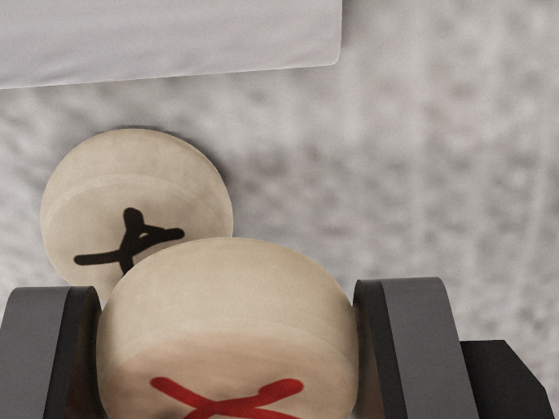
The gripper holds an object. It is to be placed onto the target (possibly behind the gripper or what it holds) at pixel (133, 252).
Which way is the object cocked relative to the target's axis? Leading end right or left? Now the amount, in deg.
1.2° left
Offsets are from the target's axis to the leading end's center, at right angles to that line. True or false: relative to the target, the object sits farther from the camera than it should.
False
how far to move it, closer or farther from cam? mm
farther, 13.4 mm
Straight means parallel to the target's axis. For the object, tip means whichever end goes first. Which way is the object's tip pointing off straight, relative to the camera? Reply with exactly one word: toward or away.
toward
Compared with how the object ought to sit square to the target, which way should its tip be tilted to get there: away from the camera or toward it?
Away from the camera
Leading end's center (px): x=227, y=311
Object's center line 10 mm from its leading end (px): x=227, y=397
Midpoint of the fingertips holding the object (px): x=227, y=401
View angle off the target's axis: 45.7°
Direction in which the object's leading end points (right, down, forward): [0.03, -0.79, 0.62]
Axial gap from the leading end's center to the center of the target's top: 20.1 mm
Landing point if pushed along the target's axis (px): x=230, y=179
